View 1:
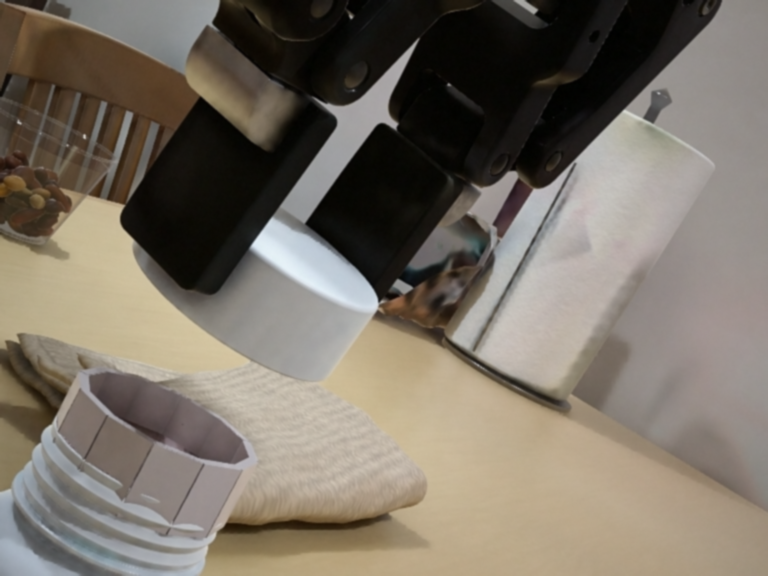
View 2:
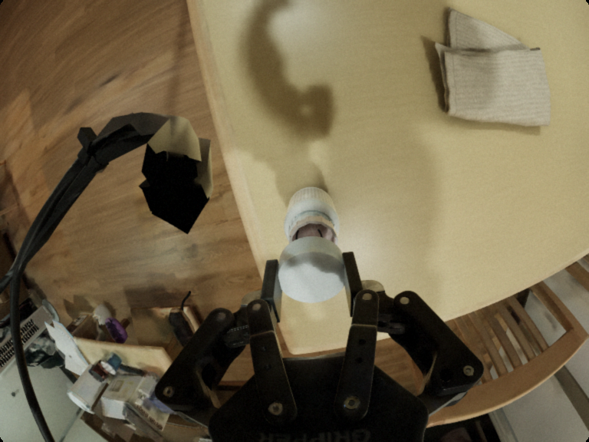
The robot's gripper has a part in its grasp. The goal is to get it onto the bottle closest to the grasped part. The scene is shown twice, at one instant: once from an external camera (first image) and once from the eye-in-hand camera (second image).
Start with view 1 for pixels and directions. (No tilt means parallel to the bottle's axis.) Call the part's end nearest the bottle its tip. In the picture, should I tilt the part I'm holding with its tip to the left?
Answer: No
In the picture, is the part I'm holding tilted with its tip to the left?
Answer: Yes
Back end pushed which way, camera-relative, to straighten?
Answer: Away from the camera.
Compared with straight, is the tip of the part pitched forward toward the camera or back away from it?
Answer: The tip is pitched back away from the camera.
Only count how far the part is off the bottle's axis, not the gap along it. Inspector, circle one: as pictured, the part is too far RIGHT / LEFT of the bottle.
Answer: Right
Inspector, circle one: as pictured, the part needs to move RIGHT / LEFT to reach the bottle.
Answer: Left
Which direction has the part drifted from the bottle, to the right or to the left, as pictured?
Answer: It has drifted to the right.
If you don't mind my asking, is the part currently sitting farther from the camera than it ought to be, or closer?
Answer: closer
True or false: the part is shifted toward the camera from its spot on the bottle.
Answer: True
